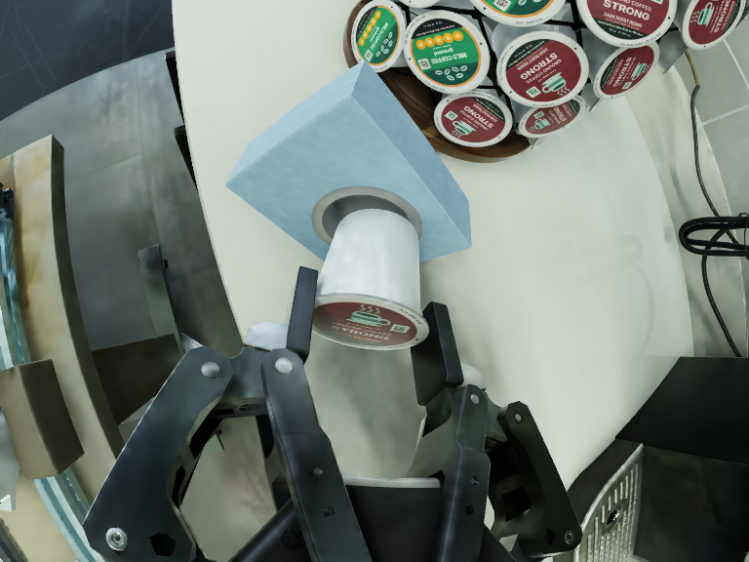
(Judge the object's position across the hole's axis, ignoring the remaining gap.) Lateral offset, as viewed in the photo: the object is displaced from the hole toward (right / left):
Right
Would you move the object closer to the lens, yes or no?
Yes
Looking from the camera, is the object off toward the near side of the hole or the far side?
Far side
